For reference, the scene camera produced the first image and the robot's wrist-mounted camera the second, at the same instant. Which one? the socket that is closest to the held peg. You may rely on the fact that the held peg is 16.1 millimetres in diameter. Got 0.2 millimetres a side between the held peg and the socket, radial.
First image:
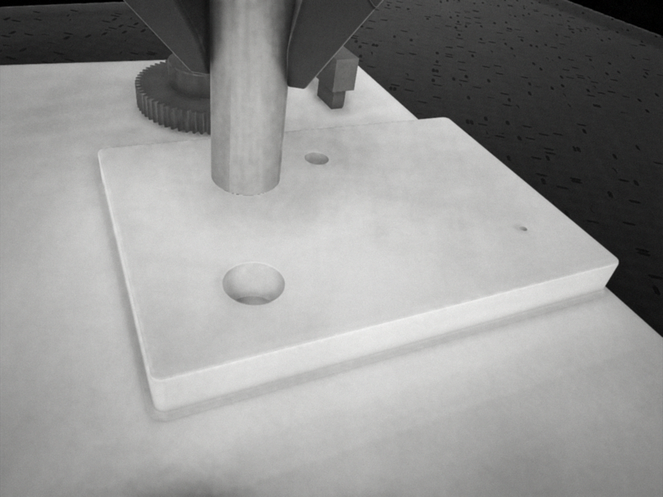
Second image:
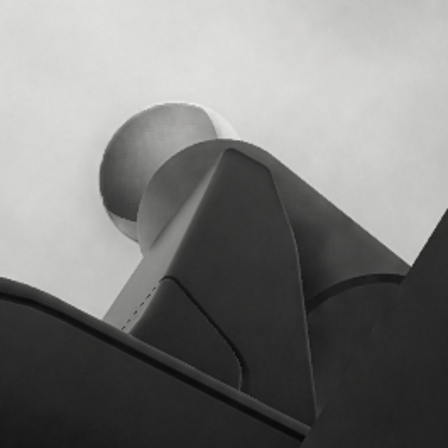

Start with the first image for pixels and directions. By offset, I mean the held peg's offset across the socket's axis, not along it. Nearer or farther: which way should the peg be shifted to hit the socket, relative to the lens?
Nearer
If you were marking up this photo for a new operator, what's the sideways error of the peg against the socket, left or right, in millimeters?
Left, 3.2 mm
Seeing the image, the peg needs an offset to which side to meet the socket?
The right
